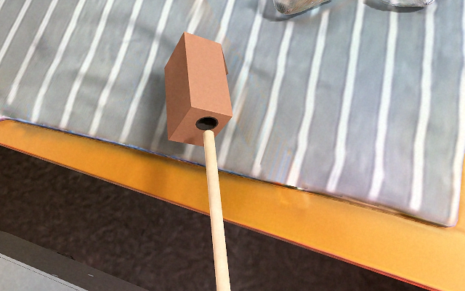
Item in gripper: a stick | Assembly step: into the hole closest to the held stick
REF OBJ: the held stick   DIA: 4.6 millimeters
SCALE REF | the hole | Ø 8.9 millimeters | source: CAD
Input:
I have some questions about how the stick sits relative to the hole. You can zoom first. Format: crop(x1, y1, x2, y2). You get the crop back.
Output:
crop(150, 100, 250, 200)
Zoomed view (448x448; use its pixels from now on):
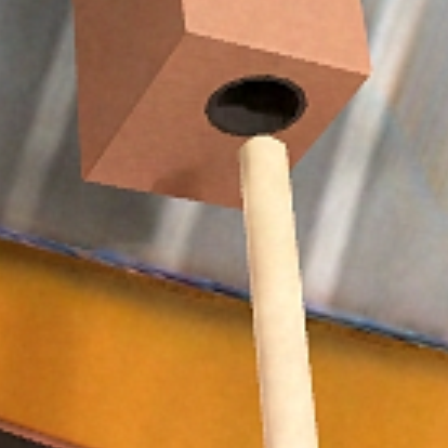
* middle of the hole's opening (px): (256, 106)
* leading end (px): (261, 142)
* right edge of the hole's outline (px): (300, 101)
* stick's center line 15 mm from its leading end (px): (274, 273)
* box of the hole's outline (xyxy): [212, 79, 299, 133]
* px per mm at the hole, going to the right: 10.0
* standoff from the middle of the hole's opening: 5.8 mm
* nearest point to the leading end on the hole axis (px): (261, 154)
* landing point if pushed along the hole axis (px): (256, 95)
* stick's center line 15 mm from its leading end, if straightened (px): (277, 274)

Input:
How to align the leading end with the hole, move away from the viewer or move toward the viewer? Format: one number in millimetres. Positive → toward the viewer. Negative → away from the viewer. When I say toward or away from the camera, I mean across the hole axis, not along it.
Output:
-1.9

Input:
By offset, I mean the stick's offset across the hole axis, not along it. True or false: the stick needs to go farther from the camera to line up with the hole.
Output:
True

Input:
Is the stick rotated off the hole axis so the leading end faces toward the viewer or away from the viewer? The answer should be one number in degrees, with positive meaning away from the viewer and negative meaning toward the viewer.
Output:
0.7
